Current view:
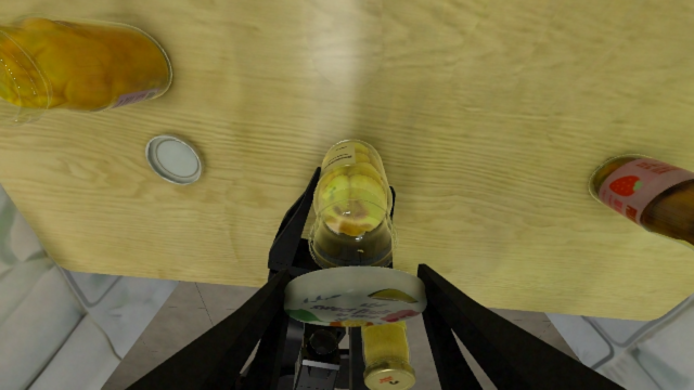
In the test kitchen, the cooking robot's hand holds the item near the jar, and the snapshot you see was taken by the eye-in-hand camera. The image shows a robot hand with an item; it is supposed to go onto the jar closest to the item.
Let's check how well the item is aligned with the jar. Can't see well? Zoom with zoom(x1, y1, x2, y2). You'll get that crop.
zoom(240, 120, 510, 390)
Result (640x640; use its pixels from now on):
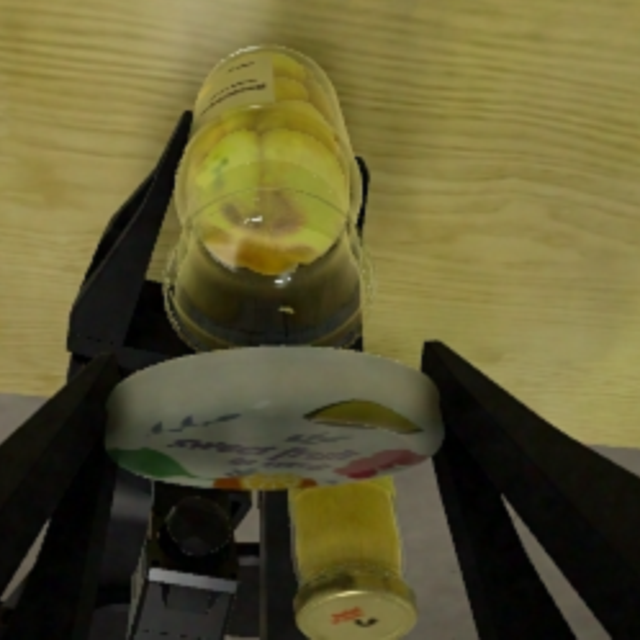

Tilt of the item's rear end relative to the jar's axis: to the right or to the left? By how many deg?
Right, 1°

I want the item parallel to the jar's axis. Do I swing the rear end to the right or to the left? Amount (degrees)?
Left, 1°

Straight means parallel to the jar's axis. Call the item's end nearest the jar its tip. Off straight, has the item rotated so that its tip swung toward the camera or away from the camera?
Toward the camera

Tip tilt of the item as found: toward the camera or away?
As found, the tip is tilted 21° toward the camera.

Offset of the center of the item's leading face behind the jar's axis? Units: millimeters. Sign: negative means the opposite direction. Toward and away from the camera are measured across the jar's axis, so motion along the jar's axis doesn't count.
-11.6

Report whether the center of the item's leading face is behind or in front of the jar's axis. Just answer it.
In front
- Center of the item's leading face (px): (272, 407)
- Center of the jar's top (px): (269, 303)
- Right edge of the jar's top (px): (376, 302)
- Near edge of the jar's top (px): (267, 215)
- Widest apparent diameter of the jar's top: 213 px
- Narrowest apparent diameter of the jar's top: 159 px
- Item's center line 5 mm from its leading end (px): (273, 436)
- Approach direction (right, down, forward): [0.01, -0.51, 0.86]
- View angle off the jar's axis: 43°
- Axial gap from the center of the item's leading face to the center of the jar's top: 39.5 mm
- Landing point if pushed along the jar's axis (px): (269, 268)
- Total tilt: 21°
